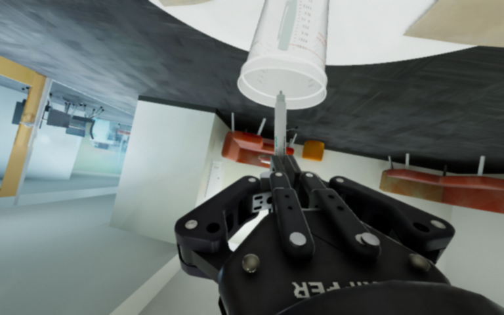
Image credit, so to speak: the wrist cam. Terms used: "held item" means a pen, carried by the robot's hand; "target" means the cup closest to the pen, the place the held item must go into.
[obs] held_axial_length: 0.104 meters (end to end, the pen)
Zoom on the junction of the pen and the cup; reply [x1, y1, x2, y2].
[190, 0, 380, 190]
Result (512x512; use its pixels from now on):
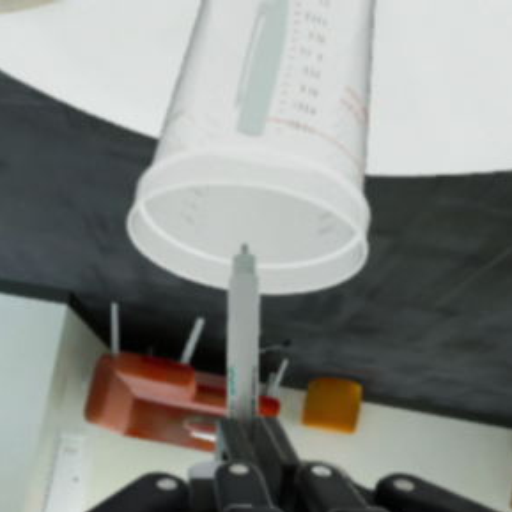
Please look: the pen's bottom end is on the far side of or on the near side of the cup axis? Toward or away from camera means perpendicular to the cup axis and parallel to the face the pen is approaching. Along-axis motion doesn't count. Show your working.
Leading end at [244, 243], cup at [242, 250]
Gap along the axis ≈ 0.5 mm
Pushed straight in, it lands at [244, 242]
Its miss has a component of 8.3 px to the near side
Scale that way ≈ 1.12 px/mm
Offset = 8.3 / 1.12 = 7.4 mm
So: Near side
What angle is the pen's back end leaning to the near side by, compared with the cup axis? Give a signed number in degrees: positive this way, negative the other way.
7
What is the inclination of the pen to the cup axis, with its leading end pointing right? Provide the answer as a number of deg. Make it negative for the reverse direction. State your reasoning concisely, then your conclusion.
Leading end at [244, 243]
50 mm back along its center line: [242, 366]
If it were straight, that would be at [221, 369]
The difference has a component of 20.3 px right
At about 2.69 px/mm, that's 20.3 / 2.69 = 7.5 mm
Its back end leans asin(7.5 / 50) = 9° that way, so its leading end points left
So: -9
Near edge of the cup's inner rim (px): [253, 187]
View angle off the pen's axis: 58°
